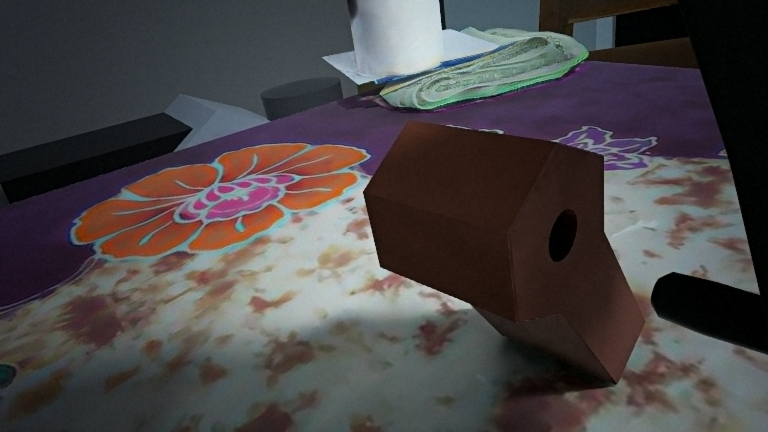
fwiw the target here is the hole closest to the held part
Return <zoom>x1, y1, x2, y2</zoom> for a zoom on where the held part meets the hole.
<zoom>408, 70, 768, 430</zoom>
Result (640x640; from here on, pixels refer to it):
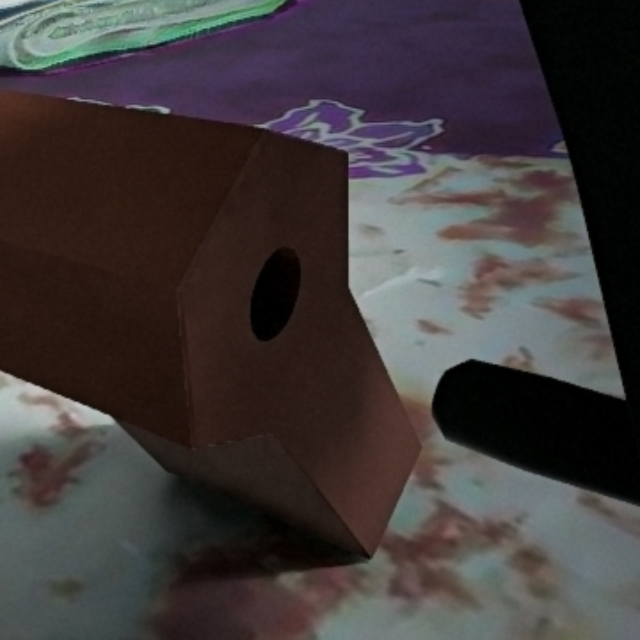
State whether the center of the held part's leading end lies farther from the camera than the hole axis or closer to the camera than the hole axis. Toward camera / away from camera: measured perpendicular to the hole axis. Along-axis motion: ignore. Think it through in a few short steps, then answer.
Leading end at (442, 394), hole at (276, 294)
Gap along the axis ≈ 25.2 mm
Pushed straight in, it lands at (242, 333)
Its miss has a component of 21.6 px closer to the camera
Scale that way ≈ 3.52 px/mm
Offset = 21.6 / 3.52 = 6.1 mm
Final answer: closer
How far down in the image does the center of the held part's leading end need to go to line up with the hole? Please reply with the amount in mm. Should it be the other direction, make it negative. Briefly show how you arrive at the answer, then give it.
Leading end at (442, 394), hole at (276, 294)
Gap along the axis ≈ 25.2 mm
Pushed straight in, it lands at (242, 333)
Its miss has a component of 46.6 px down in the image
Scale that way ≈ 7.63 px/mm
Offset = 46.6 / 7.63 = 6.1 mm
Final answer: -6.1
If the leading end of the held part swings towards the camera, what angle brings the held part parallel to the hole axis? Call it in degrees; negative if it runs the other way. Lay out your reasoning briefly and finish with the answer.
If it were straight, the held part would be seen about 73° from end-on
It's seen about 75° from end-on
Its tail end leans 75 - 73 = 2° farther from the camera, so its leading end points closer to the camera
Final answer: -2
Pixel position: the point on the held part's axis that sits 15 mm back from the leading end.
(593, 440)
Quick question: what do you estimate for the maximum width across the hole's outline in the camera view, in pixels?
98 px
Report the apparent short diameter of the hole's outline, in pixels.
44 px
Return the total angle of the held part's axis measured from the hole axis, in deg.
1°
